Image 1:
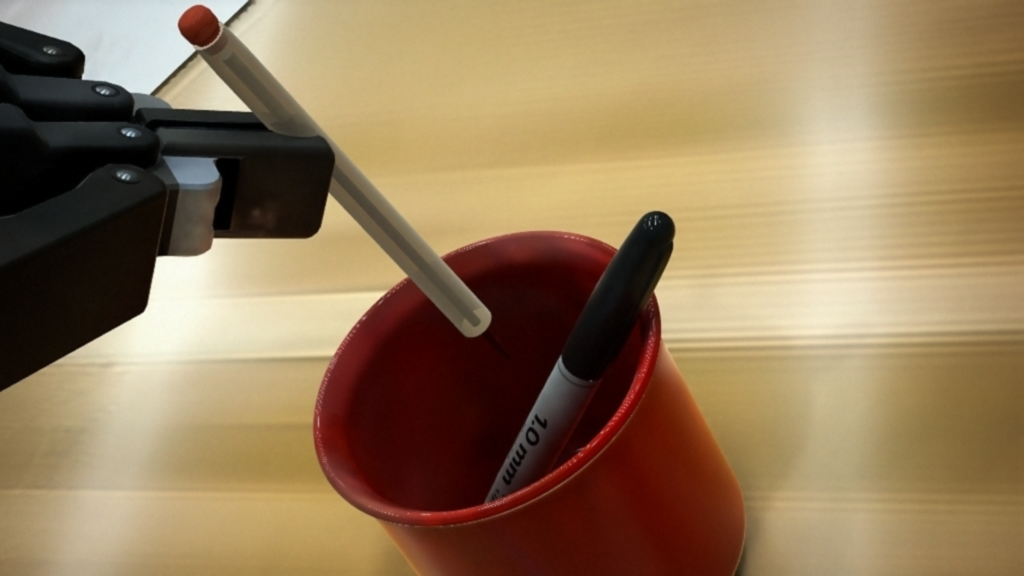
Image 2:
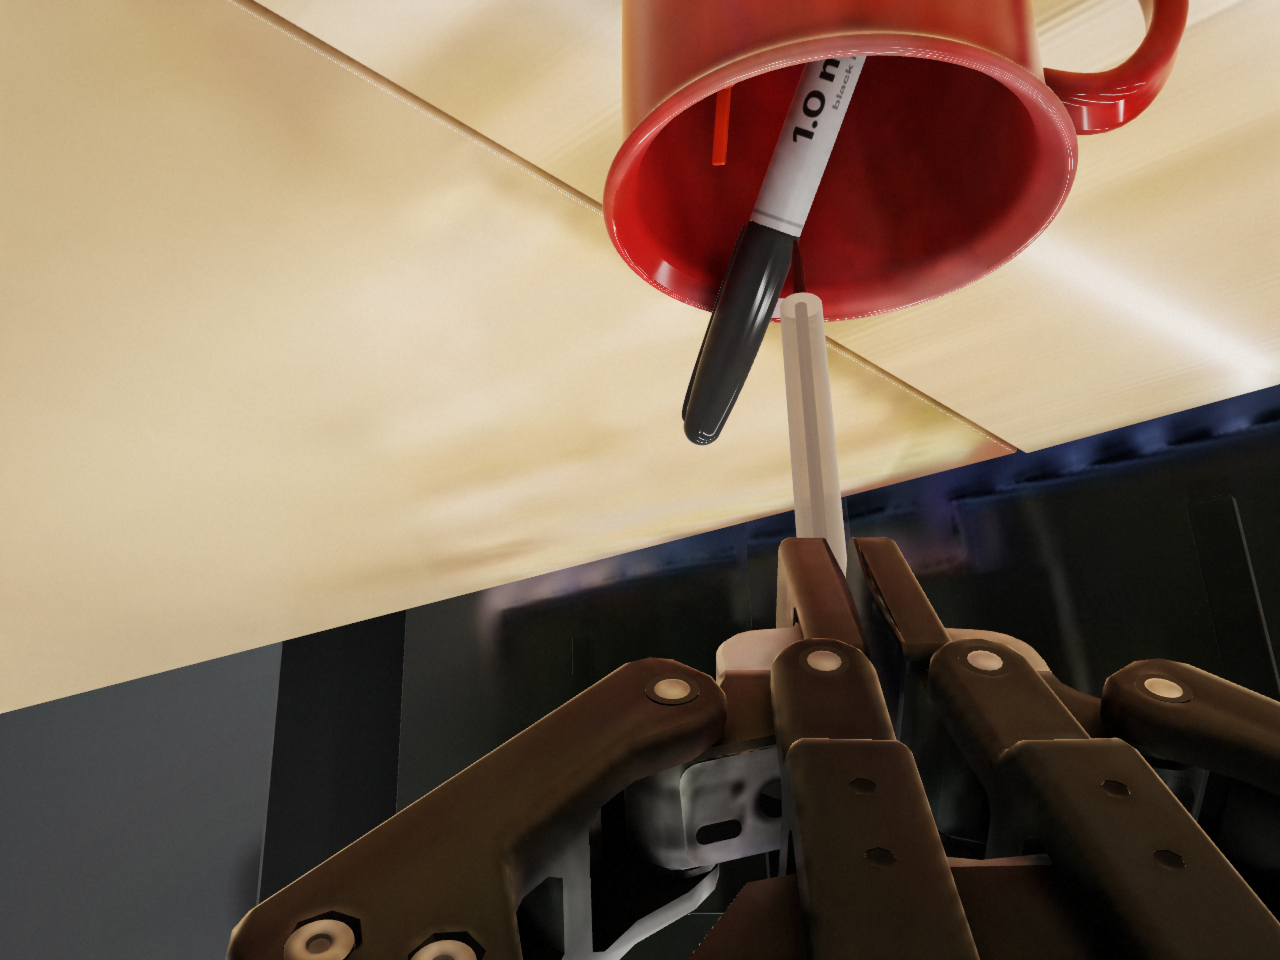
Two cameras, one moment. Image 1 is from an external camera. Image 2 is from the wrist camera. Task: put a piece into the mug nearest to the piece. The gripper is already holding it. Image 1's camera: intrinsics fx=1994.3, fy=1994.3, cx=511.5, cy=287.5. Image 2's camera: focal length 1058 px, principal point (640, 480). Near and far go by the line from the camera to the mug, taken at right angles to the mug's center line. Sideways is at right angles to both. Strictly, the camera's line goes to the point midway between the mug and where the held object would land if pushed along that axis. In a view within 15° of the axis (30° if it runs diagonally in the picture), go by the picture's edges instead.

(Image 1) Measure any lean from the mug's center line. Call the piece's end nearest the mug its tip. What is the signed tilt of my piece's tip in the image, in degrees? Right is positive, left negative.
8°
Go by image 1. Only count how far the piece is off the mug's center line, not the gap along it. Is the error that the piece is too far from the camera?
No
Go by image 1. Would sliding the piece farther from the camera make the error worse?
No
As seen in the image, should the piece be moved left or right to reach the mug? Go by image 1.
Left
